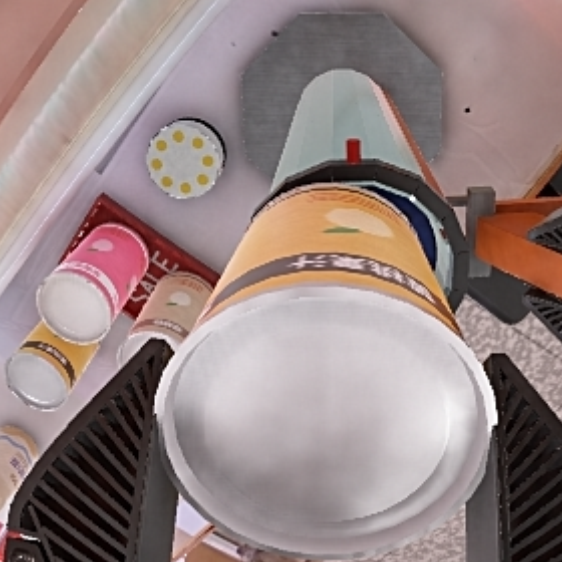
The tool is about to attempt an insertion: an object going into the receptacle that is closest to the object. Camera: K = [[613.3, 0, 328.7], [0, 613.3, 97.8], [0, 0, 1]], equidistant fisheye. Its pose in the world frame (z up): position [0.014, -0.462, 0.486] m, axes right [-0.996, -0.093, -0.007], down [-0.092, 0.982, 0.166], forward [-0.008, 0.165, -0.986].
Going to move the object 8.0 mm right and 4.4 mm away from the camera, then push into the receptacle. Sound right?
Not yet. Swing the object's back end 7 degrees away from the camera, pivoting on its leading end. Then make that move, and push it straight in.

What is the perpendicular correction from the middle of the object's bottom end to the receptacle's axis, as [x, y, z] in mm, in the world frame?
[-8.5, 3.3, 0.0]

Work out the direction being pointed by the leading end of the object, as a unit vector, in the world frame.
[-0.02, 0.12, -0.99]

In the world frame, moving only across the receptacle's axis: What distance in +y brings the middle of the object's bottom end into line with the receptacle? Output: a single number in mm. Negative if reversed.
3.3

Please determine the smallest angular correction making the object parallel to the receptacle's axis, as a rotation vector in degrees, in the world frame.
[-7, -1, 0]

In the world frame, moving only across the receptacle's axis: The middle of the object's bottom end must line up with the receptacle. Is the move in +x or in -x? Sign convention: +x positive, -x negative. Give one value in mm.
-8.5

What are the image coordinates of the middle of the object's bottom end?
(330, 276)

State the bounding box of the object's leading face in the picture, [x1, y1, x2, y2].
[234, 182, 425, 360]

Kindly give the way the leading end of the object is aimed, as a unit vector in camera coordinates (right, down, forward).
[0.01, -0.05, 1.00]

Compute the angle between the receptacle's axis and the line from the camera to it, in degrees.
26 degrees

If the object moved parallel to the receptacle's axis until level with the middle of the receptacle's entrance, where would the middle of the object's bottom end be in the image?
(330, 264)

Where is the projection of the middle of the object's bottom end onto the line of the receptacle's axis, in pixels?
(355, 287)

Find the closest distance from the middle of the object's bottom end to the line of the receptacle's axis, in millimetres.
9.1 mm
